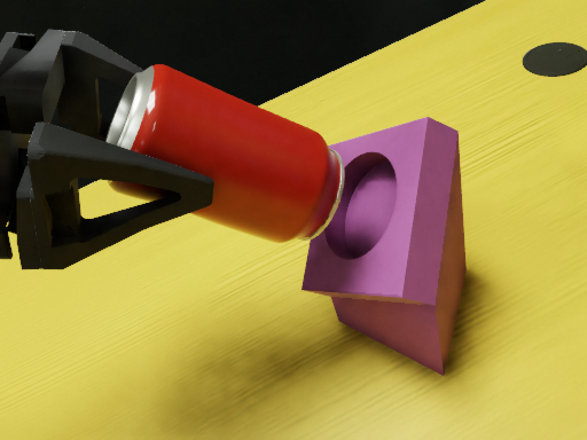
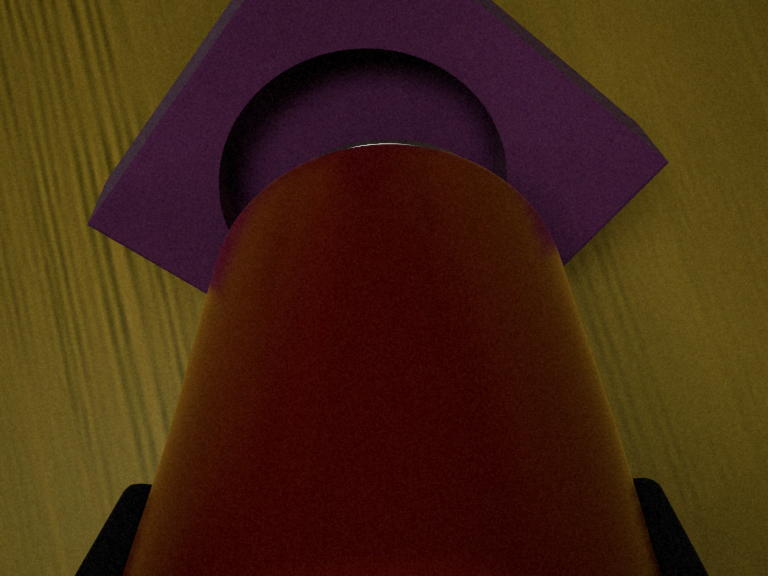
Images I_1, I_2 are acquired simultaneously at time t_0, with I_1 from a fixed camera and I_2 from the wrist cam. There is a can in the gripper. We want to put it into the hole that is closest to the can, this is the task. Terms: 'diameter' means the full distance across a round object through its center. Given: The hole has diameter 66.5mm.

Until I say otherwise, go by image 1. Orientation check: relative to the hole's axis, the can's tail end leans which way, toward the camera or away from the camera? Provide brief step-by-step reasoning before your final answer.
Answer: If it were straight, the can would be seen about 58° from end-on
It's seen about 62° from end-on
Its tail end leans 62 - 58 = 4° away from the camera, so its leading end points toward the camera
Answer: away

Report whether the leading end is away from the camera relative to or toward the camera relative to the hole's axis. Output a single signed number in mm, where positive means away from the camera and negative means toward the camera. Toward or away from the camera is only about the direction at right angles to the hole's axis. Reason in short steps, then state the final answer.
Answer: Image 1: leading end at (317, 195), hole at (357, 205)
Image 2: leading end at (387, 259), hole at (364, 190)
Let g be the gap along the axis, d the offset away from image 1's camera, and s the offset downward in image 1
s ≈ 2.1 mm
In image 1 it looks 23.5 mm out along the axis: 0.81 g + 0.59 d = 23.5
In image 2 it looks 3.1 mm across the axis (right is positive): -0.87 d + 0.5 s = 3.1
Solving: g = 30.7 mm, d = -2.4 mm
Answer: -2.4

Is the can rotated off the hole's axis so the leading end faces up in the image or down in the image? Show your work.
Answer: Leading end at (317, 195)
50 mm back along its center line: (239, 165)
If it were straight, that would be at (240, 169)
The difference has a component of 3.2 px up in the image
At about 1.91 px/mm, that's 3.2 / 1.91 = 1.7 mm
Its tail end leans asin(1.7 / 50) = 2° that way, so its leading end points down in the image
Answer: down
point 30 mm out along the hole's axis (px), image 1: (317, 191)
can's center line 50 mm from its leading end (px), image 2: (388, 425)
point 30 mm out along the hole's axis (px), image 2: (371, 256)
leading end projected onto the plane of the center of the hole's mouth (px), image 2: (377, 191)
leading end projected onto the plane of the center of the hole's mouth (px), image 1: (358, 209)

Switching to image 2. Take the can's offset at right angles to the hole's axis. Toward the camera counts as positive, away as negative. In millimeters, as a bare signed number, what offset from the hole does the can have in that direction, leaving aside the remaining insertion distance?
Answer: -0.7
